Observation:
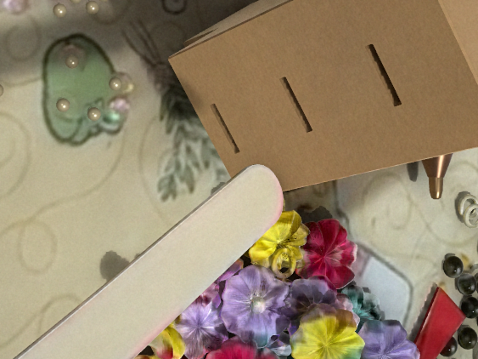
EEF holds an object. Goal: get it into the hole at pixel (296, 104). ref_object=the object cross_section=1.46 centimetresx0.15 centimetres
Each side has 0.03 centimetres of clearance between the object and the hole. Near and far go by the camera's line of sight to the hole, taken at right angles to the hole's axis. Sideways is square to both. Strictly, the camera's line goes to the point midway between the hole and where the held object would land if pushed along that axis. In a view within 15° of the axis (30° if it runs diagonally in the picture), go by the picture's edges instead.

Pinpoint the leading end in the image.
(276, 181)
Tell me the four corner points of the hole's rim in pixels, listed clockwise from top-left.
(279, 78), (285, 76), (313, 130), (306, 132)
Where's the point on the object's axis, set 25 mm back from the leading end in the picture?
(212, 237)
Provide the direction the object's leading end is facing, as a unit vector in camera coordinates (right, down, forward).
[0.60, -0.42, 0.68]
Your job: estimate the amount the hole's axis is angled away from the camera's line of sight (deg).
42
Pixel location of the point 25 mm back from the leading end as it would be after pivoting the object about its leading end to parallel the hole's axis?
(212, 238)
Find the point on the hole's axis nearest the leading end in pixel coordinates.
(254, 137)
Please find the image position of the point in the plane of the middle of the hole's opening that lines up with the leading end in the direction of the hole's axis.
(316, 145)
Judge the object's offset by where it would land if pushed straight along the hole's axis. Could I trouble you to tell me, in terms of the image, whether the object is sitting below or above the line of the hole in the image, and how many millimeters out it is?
Below, 10.9 mm
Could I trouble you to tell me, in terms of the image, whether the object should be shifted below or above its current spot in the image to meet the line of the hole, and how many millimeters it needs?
Above, 10.9 mm
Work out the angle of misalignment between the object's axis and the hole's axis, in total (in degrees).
0
